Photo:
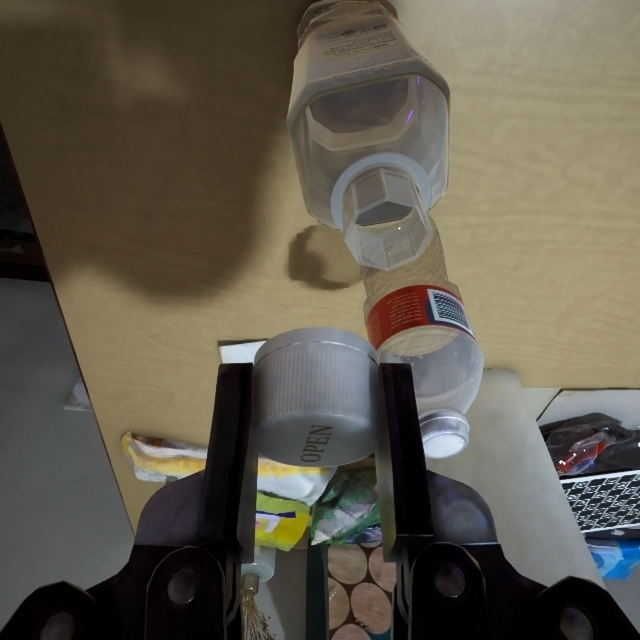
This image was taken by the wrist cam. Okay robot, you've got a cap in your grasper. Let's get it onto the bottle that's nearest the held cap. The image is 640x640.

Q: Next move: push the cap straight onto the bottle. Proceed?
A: No. Tilt the cap's back end 9° toward the viewer, pivoting on its leading end. Move the cap 23 mm to the right and 9 mm toward the viewer. Then guide it straight on.
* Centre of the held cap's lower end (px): (316, 363)
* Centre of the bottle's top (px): (388, 236)
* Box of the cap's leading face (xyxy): [254, 326, 378, 393]
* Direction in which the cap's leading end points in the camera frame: [0.00, -0.79, 0.61]
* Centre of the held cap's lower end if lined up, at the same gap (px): (407, 329)
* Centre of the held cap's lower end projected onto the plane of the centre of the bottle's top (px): (316, 269)
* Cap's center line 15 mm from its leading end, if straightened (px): (316, 413)
